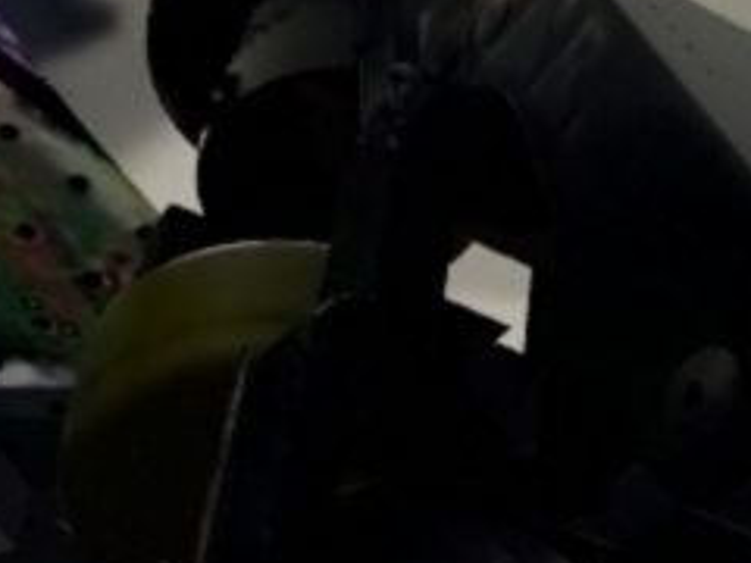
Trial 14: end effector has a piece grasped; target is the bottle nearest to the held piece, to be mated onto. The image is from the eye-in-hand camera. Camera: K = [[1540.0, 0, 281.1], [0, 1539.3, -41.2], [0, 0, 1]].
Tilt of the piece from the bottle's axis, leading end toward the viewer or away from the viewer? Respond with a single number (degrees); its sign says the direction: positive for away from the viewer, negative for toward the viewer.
0
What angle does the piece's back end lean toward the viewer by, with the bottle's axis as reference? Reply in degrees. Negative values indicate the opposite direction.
0
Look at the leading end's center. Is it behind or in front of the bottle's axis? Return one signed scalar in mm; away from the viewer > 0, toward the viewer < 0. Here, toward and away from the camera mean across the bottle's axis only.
4.8
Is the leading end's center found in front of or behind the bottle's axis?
behind
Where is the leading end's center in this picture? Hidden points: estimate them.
(284, 391)
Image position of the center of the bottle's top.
(344, 187)
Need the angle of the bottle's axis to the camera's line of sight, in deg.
41 degrees
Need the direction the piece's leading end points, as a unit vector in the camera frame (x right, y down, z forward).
[0.04, -0.54, 0.84]
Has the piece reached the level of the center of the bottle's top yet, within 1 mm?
no
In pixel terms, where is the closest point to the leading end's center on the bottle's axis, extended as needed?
(337, 359)
